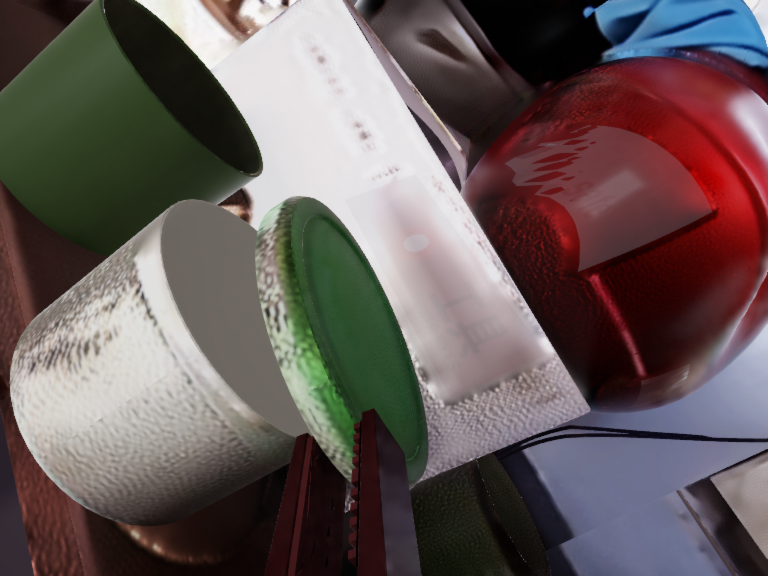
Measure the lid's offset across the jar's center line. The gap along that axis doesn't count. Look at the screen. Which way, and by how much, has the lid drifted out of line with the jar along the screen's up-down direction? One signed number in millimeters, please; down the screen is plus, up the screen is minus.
+25.3 mm
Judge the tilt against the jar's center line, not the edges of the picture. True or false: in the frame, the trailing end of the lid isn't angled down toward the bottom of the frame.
False
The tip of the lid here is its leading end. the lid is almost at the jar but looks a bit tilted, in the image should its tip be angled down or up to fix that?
its tip should be angled down.
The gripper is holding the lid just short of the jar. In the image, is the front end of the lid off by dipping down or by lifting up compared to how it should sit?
up
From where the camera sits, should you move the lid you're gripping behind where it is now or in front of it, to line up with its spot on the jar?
In front
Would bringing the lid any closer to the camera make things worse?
No
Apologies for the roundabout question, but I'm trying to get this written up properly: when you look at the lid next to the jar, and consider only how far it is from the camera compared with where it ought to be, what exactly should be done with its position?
Move it closer to the camera
